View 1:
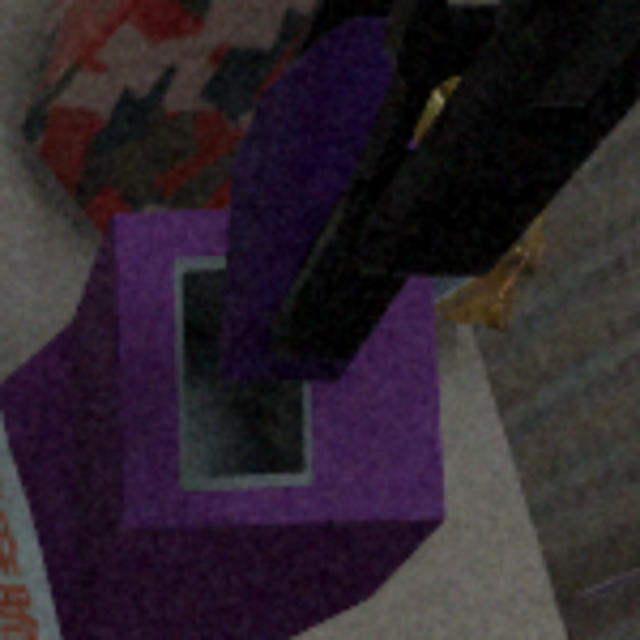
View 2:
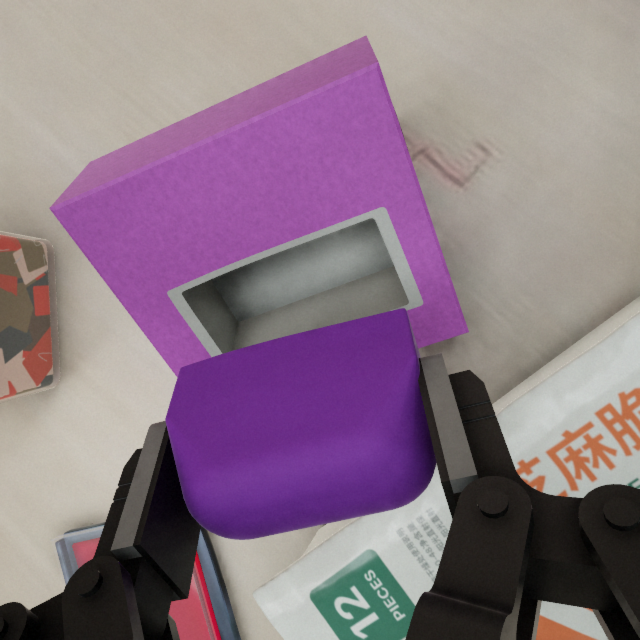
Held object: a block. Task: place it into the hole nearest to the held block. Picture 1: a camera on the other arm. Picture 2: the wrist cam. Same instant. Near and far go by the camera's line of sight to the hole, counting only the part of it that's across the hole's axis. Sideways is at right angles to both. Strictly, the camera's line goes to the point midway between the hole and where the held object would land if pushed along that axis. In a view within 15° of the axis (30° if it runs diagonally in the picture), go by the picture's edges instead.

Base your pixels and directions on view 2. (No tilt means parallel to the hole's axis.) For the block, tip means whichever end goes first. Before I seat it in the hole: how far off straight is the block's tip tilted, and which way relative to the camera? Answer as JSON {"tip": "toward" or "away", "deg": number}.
{"tip": "toward", "deg": 2}

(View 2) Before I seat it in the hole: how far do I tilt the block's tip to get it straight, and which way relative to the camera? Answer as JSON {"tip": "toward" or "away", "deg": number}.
{"tip": "away", "deg": 2}

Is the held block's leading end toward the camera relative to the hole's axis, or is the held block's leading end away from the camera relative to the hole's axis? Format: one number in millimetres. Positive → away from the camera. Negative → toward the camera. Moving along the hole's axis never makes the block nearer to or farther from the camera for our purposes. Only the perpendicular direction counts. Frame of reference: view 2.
3.6

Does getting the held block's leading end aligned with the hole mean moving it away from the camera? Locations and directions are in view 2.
no

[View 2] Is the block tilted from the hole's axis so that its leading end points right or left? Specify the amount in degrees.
0 degrees

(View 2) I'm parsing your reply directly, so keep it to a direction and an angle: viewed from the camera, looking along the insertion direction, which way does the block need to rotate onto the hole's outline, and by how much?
counterclockwise 5°

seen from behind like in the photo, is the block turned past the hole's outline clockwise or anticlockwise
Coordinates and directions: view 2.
clockwise

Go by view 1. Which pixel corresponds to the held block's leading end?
(284, 274)

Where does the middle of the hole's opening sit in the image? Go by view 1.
(243, 370)

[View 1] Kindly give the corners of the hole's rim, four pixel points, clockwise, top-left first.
(181, 270), (297, 265), (306, 473), (188, 477)

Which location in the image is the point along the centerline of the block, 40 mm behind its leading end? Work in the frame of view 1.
(367, 116)

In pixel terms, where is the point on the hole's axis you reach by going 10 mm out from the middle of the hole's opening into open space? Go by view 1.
(259, 342)

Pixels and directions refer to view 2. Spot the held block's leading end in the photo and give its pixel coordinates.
(306, 376)

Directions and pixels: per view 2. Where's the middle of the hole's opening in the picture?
(295, 297)

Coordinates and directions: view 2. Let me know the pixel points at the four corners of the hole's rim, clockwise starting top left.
(178, 290), (374, 215), (409, 303), (229, 365)

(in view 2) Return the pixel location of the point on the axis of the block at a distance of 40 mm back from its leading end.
(306, 501)

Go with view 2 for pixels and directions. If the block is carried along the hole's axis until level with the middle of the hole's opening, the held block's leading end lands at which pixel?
(307, 306)

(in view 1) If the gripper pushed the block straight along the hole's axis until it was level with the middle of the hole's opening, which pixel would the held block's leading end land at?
(226, 377)

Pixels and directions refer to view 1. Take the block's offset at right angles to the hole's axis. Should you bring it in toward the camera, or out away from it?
Out away from it

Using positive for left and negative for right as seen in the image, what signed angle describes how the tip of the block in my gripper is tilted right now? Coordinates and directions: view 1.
-2°

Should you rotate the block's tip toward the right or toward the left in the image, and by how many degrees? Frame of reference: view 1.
Toward the left, 2°

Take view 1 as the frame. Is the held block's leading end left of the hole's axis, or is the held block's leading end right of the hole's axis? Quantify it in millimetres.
left, 3.3 mm

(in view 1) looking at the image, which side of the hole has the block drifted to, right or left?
left
